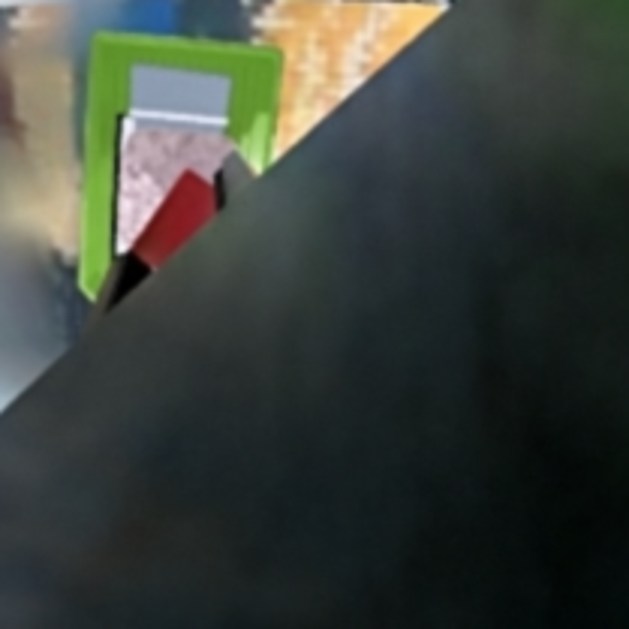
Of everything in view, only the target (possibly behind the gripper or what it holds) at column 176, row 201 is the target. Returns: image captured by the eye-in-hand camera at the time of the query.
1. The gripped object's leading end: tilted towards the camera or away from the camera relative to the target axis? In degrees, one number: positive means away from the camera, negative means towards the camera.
6
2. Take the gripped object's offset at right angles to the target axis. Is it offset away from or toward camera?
Toward
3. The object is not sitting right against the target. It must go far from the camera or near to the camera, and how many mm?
Far from the camera, by 6 mm.
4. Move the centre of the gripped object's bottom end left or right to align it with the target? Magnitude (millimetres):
8 mm left
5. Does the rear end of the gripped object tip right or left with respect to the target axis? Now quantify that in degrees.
3° right
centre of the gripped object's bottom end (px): (202, 239)
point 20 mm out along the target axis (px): (167, 230)
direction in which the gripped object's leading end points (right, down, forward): [-0.02, -0.34, 0.94]
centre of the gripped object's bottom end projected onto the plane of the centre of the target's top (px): (211, 187)
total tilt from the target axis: 7°
